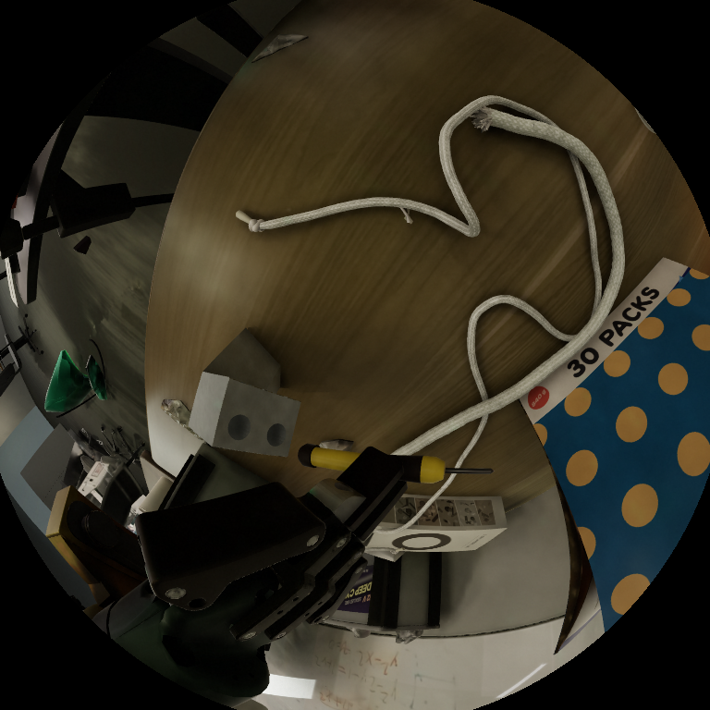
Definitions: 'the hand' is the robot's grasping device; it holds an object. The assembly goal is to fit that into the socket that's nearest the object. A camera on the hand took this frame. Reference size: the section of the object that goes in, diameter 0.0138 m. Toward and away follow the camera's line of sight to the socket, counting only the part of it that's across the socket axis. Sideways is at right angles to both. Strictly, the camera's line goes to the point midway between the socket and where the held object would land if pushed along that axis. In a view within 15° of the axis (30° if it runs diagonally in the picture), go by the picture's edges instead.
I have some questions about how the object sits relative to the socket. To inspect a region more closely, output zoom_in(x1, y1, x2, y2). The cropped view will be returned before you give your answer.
zoom_in(230, 400, 350, 520)
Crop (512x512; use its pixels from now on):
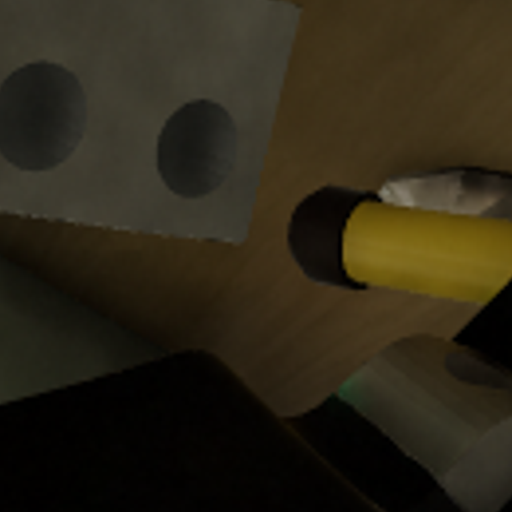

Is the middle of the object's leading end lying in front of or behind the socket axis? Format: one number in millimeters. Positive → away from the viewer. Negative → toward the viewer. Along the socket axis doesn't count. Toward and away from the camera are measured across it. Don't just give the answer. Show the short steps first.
Leading end at [308, 230], socket at [198, 149]
Gap along the axis ≈ 22.8 mm
Pushed straight in, it lands at [210, 188]
Its miss has a component of 26.2 px away from the viewer
Scale that way ≈ 5.15 px/mm
Offset = 26.2 / 5.15 = 5.1 mm
Answer: +5.1

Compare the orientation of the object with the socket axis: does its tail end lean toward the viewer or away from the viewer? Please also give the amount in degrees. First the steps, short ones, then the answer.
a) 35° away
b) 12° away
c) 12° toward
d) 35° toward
If it were straight, the object would be seen about 45° from end-on
It's seen about 57° from end-on
Its tail end leans 57 - 45 = 12° away from the viewer, so its leading end points toward the viewer
Answer: b

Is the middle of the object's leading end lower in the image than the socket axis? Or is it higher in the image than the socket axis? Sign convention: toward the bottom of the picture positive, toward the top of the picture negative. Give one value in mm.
+4.8

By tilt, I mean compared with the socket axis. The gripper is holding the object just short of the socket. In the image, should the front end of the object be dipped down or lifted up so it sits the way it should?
up

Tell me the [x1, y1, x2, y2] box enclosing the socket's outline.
[156, 99, 237, 197]

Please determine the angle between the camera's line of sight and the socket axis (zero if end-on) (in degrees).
38°

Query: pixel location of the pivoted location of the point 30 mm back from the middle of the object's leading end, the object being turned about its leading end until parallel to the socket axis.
[475, 295]

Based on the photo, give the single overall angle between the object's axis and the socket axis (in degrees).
15°
